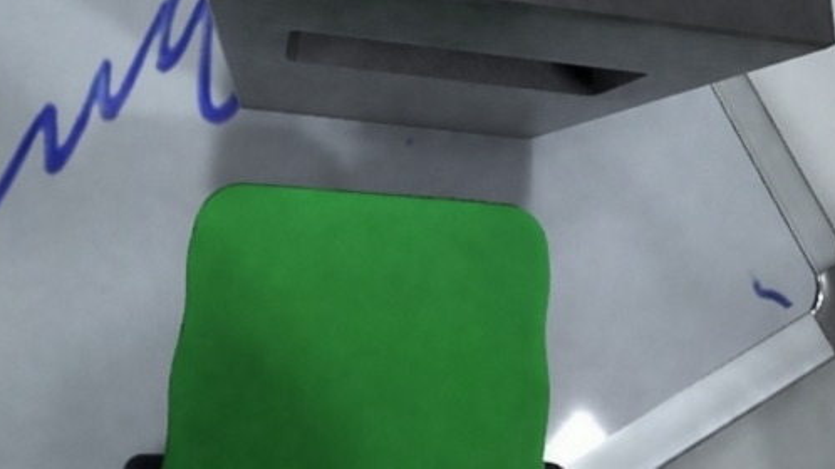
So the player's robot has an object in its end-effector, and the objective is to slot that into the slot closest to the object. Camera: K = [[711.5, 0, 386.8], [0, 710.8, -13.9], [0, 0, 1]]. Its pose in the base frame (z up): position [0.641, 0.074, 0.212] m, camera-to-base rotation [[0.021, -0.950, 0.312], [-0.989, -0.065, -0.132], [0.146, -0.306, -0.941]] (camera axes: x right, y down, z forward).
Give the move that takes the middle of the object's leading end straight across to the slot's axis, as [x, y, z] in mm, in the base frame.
[-0.8, -12.0, 6.3]
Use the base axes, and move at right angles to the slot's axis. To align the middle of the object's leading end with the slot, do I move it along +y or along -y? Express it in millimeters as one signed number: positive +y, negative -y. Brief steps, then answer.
Move right ≈ 12.9 mm, along [-0.07, -0.98, 0.17]
Move farther from the camera ≈ -4.1 mm, along [-0.01, -0.17, -0.98]
y: 12.9 × -0.98 + -4.1 × -0.17 = -11.9 mm
Answer: -11.9
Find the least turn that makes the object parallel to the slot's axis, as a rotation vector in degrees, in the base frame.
[0, 0, -1]
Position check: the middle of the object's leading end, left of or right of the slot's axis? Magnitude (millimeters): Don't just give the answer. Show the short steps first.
Leading end at [373, 191], slot at [458, 66]
Gap along the axis ≈ 21.6 mm
Pushed straight in, it lands at [384, 66]
Its miss has a component of 73.8 px left
Scale that way ≈ 5.72 px/mm
Offset = 73.8 / 5.72 = 12.9 mm
Answer: left, 12.9 mm
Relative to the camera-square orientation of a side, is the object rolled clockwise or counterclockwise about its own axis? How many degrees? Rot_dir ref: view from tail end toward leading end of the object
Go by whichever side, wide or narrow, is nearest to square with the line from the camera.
clockwise, 7°
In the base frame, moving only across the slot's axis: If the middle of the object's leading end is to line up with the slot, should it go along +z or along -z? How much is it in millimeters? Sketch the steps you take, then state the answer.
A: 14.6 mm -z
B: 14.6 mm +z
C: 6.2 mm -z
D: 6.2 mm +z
Move right ≈ 12.9 mm, along [-0.07, -0.98, 0.17]
Move farther from the camera ≈ -4.1 mm, along [-0.01, -0.17, -0.98]
z: 12.9 × 0.17 + -4.1 × -0.98 = 6.2 mm
Answer: D
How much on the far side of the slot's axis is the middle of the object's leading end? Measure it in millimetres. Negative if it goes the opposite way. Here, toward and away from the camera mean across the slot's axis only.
4.1
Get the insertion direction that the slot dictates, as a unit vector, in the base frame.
[1.00, -0.07, 0.00]
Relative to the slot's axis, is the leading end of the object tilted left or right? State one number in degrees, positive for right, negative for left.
-1
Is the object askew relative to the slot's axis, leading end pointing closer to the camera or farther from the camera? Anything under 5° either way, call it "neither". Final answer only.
neither
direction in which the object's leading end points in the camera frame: [0.07, -0.95, 0.31]
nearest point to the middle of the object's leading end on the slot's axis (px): [451, 196]
